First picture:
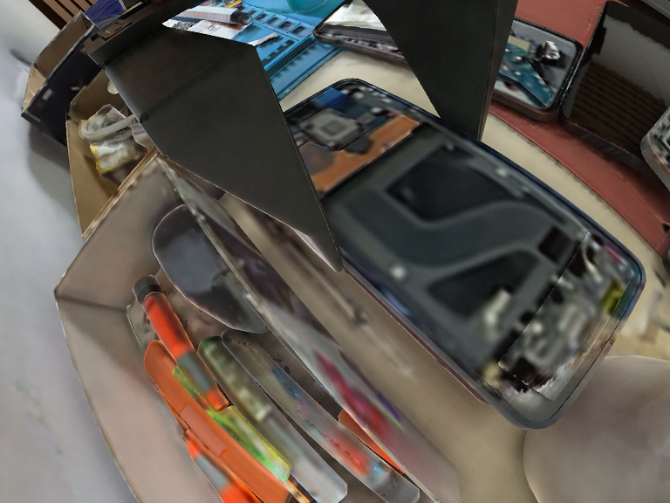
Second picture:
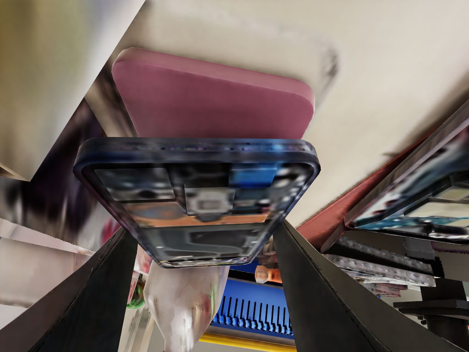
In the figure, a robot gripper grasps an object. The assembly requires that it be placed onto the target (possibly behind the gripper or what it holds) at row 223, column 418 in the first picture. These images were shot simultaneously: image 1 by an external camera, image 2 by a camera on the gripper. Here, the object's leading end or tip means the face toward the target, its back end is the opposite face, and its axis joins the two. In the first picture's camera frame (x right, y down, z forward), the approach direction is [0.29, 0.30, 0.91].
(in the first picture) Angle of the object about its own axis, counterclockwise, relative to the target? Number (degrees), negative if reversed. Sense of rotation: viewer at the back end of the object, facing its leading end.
0
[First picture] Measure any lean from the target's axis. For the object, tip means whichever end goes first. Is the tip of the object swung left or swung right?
It's swung left.
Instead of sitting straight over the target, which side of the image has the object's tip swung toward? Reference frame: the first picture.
Left
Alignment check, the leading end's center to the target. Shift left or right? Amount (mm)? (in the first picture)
Left, 4 mm
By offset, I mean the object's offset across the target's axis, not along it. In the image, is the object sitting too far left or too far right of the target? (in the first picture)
Right
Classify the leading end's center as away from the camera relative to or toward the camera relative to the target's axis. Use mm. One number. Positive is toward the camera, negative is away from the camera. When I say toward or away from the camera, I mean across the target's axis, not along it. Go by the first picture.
4
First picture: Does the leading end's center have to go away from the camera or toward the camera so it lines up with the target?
Away
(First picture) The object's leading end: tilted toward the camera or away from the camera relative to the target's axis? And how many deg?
Toward, 12°
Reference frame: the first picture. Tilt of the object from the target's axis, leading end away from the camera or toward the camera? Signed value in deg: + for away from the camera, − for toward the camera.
-12
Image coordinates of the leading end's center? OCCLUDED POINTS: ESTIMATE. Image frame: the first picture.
(425, 207)
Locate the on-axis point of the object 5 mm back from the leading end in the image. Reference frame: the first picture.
(426, 199)
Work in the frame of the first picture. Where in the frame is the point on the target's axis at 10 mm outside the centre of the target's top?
(416, 213)
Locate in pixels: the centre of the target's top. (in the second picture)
(214, 187)
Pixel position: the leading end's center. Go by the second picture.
(206, 226)
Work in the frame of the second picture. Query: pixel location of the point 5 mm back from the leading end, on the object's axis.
(206, 235)
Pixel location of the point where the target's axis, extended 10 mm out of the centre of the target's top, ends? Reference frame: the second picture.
(210, 202)
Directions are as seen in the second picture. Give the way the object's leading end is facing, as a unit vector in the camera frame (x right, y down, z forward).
[-0.08, -0.86, 0.50]
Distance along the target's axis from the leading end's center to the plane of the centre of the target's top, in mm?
23 mm
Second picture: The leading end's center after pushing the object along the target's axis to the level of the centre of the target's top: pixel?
(214, 191)
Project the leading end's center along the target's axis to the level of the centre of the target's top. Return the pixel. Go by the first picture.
(427, 230)
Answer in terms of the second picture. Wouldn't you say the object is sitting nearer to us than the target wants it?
No
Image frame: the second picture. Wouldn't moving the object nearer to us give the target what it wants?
Yes
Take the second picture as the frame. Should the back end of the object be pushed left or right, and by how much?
Left, 13°
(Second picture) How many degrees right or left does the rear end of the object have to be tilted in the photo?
13° left.
